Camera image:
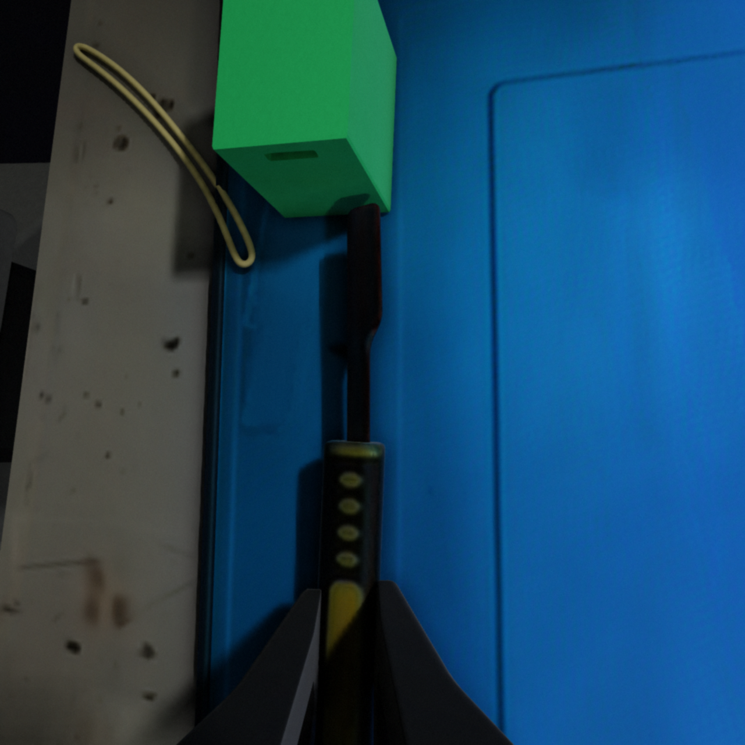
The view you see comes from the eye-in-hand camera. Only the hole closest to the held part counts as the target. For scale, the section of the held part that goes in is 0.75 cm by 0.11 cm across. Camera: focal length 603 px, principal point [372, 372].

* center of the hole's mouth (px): [291, 155]
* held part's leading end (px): [364, 204]
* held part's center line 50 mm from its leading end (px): [354, 472]
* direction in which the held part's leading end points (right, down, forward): [0.04, -1.00, 0.06]
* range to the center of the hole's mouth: 11.0 cm
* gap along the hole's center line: 4 mm
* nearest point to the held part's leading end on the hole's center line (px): [290, 175]
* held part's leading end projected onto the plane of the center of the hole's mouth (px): [365, 186]
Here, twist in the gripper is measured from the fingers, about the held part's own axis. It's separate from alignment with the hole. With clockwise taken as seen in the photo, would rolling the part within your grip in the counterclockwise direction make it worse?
Yes
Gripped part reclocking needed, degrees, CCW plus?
-18°
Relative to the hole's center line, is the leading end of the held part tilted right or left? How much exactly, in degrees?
left, 1 deg
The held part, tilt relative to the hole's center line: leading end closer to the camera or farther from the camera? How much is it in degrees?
closer, 3 deg
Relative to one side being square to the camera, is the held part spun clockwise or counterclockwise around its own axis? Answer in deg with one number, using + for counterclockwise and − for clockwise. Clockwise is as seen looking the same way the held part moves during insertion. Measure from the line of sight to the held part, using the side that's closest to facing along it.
19
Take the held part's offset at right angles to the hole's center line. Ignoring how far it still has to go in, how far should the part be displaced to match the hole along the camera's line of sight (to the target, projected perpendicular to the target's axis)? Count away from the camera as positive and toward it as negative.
-10 mm
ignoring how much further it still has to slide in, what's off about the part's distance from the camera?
it's too far
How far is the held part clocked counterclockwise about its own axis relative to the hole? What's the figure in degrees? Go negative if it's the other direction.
3
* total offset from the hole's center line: 17 mm
